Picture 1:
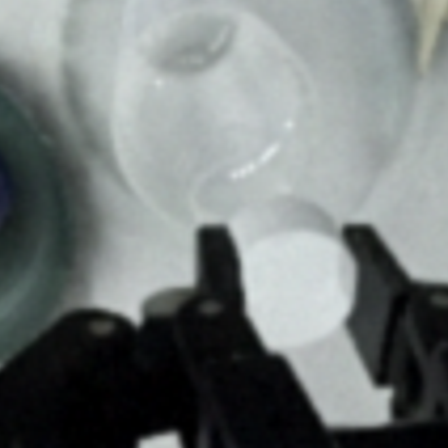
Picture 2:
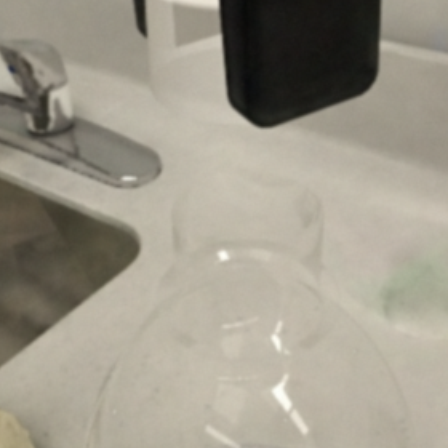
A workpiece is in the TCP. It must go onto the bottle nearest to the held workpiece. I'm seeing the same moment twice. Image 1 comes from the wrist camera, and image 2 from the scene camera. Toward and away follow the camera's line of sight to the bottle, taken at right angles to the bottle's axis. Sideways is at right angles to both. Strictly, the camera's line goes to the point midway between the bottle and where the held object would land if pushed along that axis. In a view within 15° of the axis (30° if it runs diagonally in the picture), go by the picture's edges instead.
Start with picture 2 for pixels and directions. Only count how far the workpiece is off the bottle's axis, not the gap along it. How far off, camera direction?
6.4 mm too far from the camera.
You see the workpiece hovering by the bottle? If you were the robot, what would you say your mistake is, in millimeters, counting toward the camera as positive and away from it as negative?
-6.4 mm
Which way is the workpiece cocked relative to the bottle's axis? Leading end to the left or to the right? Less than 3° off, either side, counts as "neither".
neither
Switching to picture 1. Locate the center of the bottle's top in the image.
(235, 182)
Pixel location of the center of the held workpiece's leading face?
(279, 253)
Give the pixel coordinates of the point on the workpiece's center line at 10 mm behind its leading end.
(287, 274)
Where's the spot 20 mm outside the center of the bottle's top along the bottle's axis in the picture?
(245, 211)
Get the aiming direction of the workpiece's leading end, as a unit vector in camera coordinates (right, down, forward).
[-0.01, -0.35, 0.94]
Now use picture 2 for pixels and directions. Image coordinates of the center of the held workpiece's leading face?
(241, 81)
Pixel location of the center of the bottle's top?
(247, 291)
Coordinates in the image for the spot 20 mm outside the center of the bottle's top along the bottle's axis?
(246, 198)
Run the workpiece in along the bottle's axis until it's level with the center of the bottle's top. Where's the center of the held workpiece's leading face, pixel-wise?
(243, 269)
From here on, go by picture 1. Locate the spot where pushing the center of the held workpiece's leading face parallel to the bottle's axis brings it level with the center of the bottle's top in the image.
(256, 190)
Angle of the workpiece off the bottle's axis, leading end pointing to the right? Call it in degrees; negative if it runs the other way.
1
